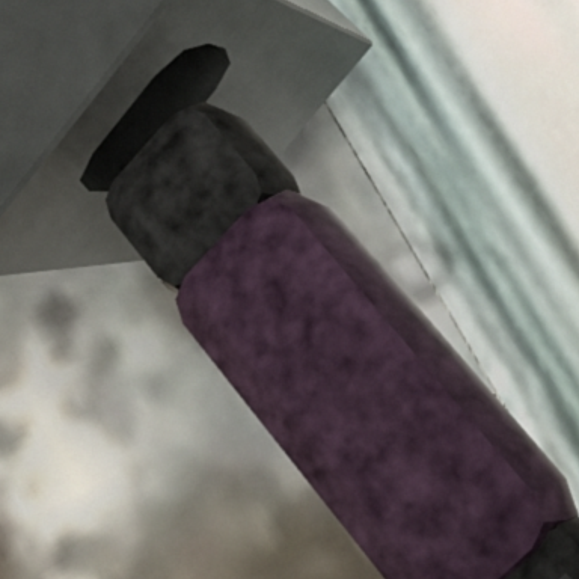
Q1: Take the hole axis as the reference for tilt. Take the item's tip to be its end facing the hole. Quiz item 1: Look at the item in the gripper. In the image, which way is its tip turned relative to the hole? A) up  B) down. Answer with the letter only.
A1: A
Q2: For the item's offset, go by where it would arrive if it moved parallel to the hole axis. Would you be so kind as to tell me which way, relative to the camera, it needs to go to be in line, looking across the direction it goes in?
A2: Away from the camera
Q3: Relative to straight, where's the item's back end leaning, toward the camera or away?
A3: It's leaning toward the camera.
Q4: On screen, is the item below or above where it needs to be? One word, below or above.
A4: below
